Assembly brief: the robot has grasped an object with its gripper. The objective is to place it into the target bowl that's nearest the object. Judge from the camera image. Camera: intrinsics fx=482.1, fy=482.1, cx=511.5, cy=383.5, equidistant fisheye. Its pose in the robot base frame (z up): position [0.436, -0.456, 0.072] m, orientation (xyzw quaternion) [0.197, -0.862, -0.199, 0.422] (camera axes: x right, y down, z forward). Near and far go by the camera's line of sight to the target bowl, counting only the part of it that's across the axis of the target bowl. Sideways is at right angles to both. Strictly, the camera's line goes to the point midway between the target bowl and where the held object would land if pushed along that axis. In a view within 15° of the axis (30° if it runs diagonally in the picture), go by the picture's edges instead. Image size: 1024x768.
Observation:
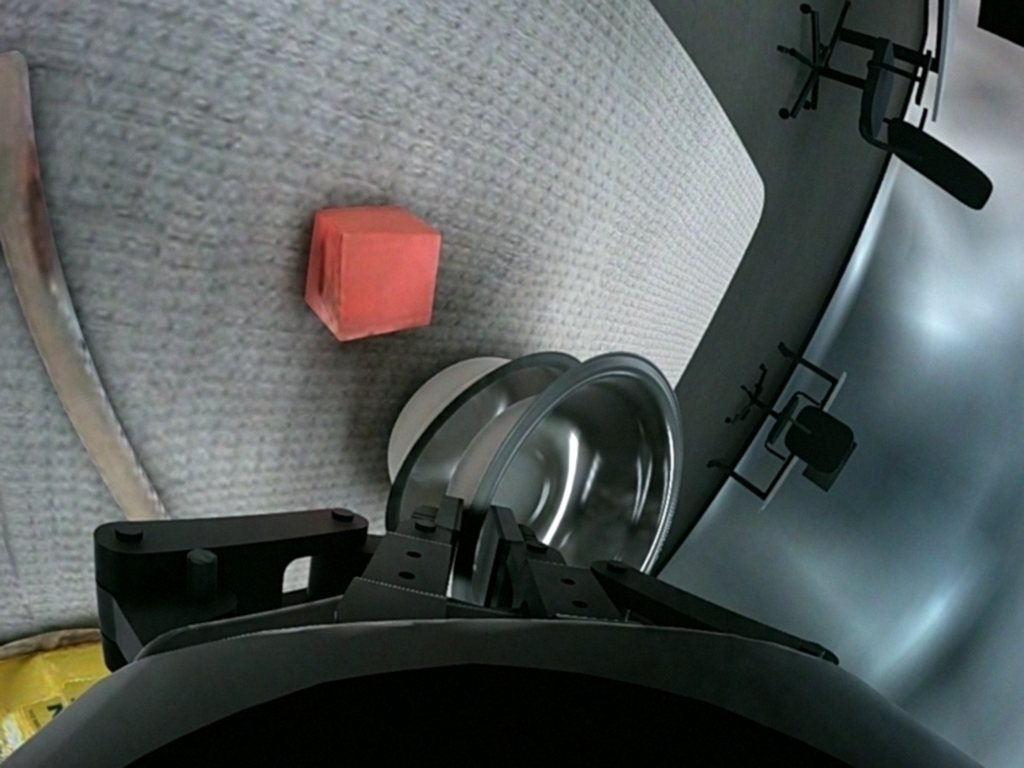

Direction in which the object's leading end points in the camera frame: [-0.68, -0.18, 0.71]
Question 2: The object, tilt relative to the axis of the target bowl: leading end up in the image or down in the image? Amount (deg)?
Down, 13.6°
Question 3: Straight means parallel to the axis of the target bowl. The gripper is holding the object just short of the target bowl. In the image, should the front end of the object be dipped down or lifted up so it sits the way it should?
up
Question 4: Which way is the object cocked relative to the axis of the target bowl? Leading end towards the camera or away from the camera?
Away
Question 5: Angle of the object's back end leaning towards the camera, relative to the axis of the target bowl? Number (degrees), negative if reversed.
+15.9
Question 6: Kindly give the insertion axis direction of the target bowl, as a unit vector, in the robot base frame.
[0.00, 0.00, -1.00]
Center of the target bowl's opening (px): (500, 469)
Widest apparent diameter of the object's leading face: 164 px
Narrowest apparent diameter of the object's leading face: 108 px
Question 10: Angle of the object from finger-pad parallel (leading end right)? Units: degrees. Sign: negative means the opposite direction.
-39.9
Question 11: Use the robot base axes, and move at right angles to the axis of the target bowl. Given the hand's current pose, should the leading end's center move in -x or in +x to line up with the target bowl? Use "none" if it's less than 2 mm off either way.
-x
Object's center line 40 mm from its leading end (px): (586, 526)
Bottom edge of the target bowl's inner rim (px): (420, 552)
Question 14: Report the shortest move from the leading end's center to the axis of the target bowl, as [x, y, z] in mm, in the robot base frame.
[-24.7, 6.5, 0.0]
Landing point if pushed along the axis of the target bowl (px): (476, 456)
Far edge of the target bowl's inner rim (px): (534, 501)
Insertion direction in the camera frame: [-0.65, -0.51, 0.56]
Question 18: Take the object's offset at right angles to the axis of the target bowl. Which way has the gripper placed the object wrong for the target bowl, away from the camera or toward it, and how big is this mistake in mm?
Toward the camera, 25.3 mm.
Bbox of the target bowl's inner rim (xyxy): [400, 367, 583, 554]
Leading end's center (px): (514, 492)
